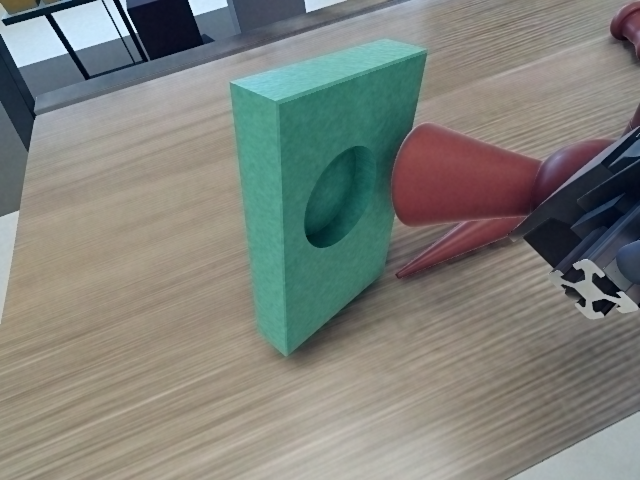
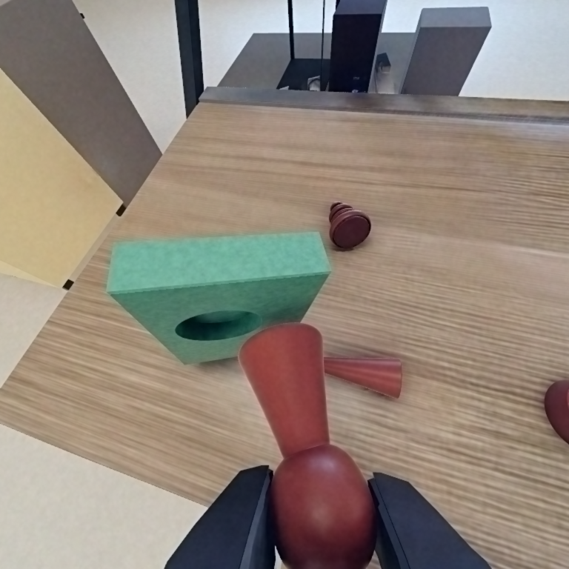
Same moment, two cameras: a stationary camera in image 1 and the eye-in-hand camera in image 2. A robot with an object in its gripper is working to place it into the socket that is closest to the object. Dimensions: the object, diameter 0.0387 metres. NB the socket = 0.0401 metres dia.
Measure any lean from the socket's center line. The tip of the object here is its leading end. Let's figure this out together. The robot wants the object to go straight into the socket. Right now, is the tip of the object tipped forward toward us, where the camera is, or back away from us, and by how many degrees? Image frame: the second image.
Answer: Back away from us, 16 degrees.
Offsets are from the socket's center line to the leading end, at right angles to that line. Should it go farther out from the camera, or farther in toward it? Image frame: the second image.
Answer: Farther out from the camera, 3.6 mm.
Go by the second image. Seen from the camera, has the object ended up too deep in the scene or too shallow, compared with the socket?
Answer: Too shallow
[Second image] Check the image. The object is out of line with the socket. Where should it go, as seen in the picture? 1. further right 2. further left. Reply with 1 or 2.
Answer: 2
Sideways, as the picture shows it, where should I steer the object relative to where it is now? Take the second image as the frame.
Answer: Further left
